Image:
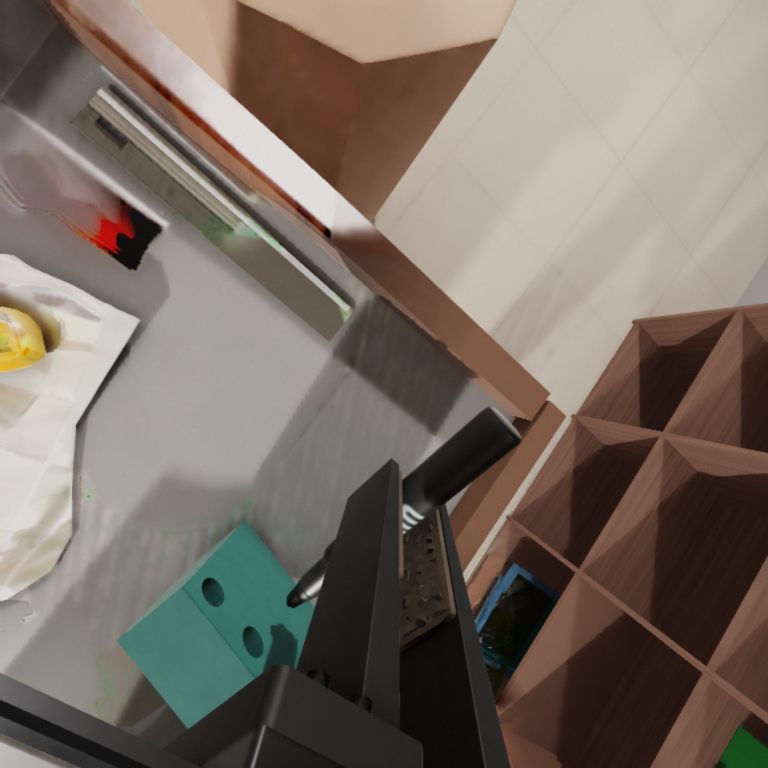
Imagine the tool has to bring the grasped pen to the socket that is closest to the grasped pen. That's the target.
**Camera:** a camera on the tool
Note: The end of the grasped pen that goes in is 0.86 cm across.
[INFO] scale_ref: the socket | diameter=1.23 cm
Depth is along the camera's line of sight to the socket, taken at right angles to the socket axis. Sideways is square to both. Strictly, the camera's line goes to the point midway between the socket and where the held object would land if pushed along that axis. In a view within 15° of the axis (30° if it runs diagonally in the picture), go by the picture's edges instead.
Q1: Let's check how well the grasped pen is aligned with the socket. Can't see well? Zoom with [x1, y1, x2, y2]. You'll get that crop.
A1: [210, 540, 370, 700]
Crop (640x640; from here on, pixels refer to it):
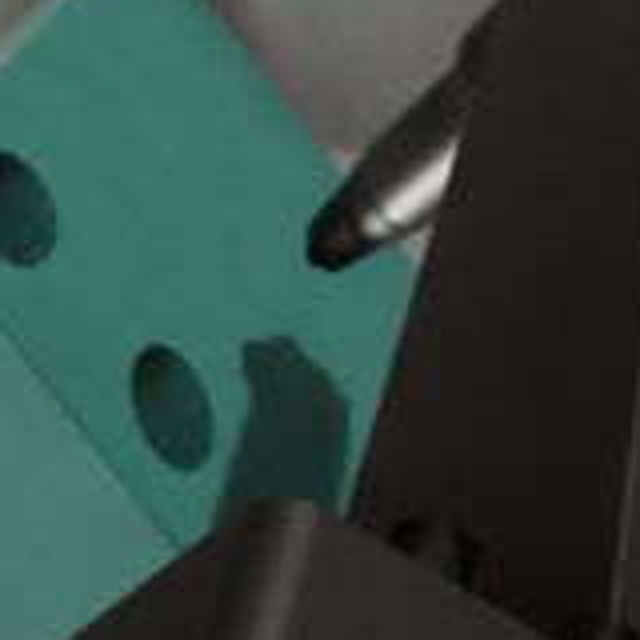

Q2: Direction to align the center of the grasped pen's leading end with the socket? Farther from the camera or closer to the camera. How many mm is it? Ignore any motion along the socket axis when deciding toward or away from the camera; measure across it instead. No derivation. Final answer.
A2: 7.5 mm closer

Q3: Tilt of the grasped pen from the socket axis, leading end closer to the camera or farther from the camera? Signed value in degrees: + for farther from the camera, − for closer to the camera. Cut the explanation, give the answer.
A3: 25

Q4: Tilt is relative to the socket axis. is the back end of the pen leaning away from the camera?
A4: no

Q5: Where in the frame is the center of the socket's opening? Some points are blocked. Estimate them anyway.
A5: (173, 406)

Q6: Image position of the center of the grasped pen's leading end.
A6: (311, 257)

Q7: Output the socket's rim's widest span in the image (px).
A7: 134

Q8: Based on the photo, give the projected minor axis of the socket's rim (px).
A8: 74

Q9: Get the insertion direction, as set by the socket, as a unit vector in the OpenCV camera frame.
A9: [-0.77, 0.62, -0.15]

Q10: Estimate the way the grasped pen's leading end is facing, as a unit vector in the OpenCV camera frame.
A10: [-0.67, 0.69, 0.28]

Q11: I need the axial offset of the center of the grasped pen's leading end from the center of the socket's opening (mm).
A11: 15.1

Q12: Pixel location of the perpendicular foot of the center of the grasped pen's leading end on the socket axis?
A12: (294, 299)

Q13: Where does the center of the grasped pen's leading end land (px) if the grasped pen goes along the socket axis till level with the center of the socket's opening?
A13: (196, 357)

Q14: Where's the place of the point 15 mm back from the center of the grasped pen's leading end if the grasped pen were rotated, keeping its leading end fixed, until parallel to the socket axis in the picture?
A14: (420, 160)
